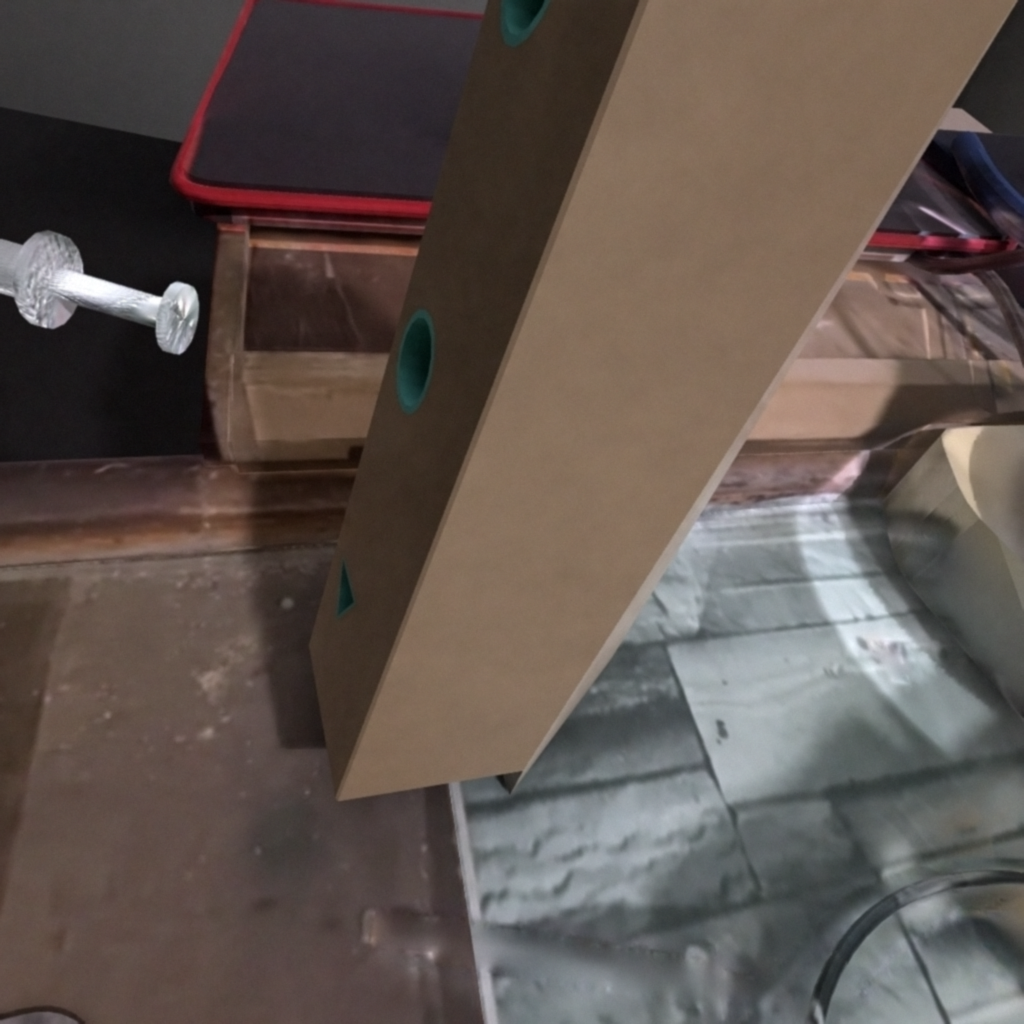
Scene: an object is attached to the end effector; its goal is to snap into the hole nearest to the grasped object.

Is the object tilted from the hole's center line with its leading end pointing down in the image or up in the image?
down

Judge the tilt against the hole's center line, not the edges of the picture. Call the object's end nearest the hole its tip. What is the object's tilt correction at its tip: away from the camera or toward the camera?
The tip needs 23° away from the camera.

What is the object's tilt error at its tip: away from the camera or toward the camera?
The tip is off by 23° toward the camera.

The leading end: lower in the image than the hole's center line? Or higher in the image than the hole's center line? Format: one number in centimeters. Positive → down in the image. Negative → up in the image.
0.00

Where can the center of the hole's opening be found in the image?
(414, 362)

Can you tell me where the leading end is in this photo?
(183, 320)

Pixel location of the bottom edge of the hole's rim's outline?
(407, 406)

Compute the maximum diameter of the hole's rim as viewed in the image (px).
89 px

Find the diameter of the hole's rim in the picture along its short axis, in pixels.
30 px

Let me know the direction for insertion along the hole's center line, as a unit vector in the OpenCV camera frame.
[0.87, 0.06, 0.49]

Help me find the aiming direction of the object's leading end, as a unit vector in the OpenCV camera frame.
[0.96, 0.26, 0.14]

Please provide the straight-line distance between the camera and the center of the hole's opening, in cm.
11.3 cm

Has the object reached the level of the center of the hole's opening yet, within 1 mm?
no

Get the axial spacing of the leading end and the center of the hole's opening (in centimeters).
3.48 cm

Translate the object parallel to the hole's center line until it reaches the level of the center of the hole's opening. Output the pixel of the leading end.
(414, 362)

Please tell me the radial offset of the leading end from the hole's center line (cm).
0.01 cm
